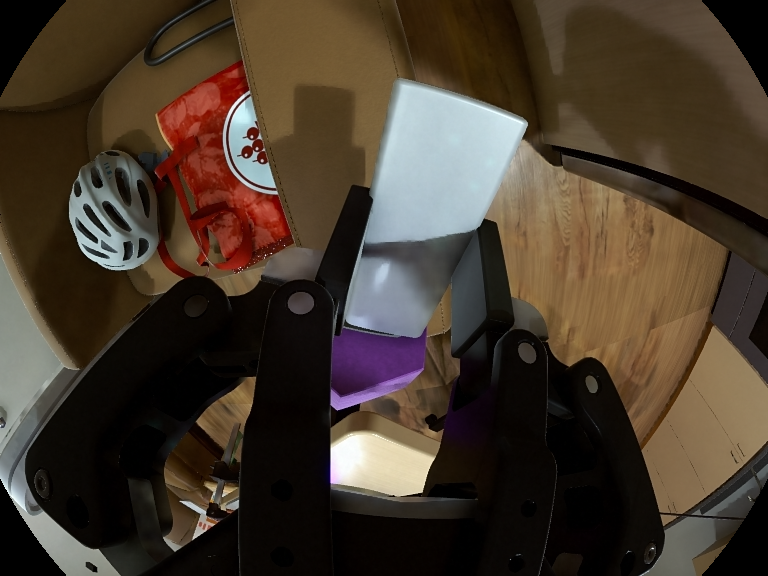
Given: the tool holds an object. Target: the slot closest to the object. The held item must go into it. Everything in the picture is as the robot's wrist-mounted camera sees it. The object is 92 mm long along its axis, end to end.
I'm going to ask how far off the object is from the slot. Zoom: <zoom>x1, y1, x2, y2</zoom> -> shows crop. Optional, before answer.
<zoom>220, 50, 680, 510</zoom>
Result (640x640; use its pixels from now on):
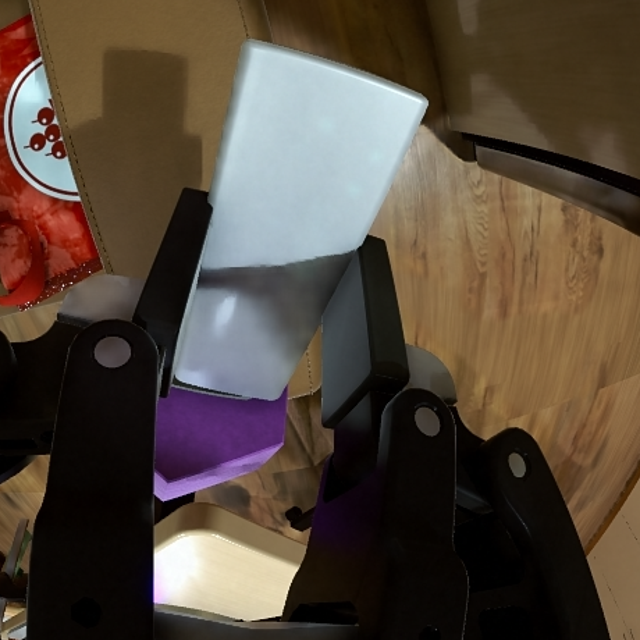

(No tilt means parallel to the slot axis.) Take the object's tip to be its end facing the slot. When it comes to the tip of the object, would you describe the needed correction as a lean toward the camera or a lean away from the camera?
Away

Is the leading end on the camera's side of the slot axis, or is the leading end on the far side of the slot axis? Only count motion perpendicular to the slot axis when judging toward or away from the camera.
camera's side

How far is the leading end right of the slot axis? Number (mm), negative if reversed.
11.7

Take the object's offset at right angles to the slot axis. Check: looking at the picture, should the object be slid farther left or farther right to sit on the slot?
Farther left

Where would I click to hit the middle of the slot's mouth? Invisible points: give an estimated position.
(191, 369)

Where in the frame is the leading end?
(227, 383)

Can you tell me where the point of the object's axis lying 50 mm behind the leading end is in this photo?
(274, 254)

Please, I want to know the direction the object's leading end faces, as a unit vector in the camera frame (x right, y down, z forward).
[-0.20, 0.64, 0.74]

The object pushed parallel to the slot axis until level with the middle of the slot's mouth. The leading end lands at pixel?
(227, 385)
